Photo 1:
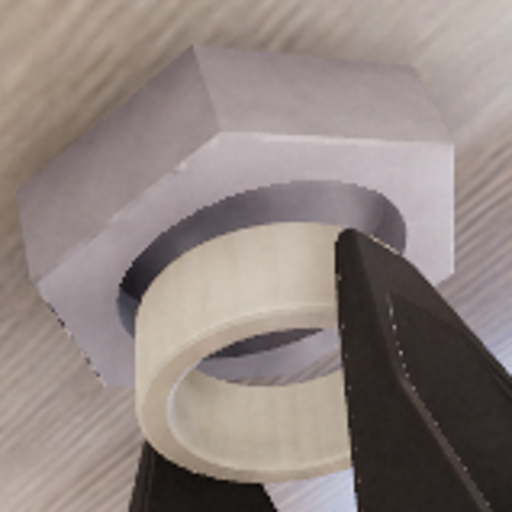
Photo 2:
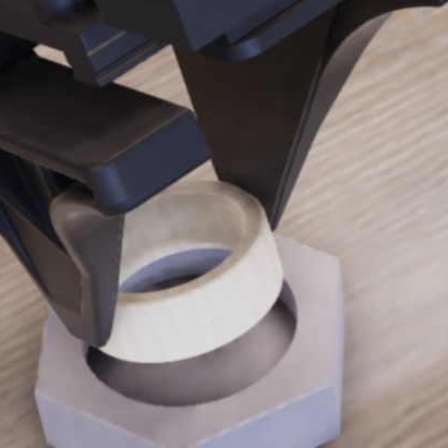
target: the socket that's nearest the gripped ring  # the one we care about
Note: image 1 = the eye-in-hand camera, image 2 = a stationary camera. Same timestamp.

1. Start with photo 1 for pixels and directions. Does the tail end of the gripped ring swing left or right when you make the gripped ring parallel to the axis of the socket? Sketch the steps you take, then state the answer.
Leading end at (280, 321)
10 mm back along its center line: (288, 377)
If it were straight, that would be at (300, 380)
The difference has a component of 10.5 px left
At about 7.12 px/mm, that's 10.5 / 7.12 = 1.5 mm
Its tail end leans asin(1.5 / 10) = 9° that way, so its leading end points right
Final answer: right
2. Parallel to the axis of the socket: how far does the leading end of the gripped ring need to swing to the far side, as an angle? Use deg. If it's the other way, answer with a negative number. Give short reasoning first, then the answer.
If it were straight, the gripped ring would be seen about 61° from end-on
It's seen about 52° from end-on
Its tail end leans 61 - 52 = 9° to the near side, so its leading end points to the far side
Final answer: -9
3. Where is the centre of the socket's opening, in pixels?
(266, 278)
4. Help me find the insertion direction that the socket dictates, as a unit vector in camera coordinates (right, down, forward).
[-0.29, -0.77, 0.56]
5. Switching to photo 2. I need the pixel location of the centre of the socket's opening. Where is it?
(188, 323)
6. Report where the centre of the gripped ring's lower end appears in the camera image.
(183, 297)
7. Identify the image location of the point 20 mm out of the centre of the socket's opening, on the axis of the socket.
(175, 256)
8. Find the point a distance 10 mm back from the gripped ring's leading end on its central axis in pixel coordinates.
(170, 258)
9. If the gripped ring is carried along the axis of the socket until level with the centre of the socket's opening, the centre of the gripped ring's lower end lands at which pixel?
(188, 323)
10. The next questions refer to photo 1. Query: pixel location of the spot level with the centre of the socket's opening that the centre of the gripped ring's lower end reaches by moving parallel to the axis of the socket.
(266, 278)
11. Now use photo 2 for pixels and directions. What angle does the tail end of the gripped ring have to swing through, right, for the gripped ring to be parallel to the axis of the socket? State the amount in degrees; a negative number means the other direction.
6
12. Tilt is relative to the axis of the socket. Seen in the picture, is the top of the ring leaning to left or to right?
left
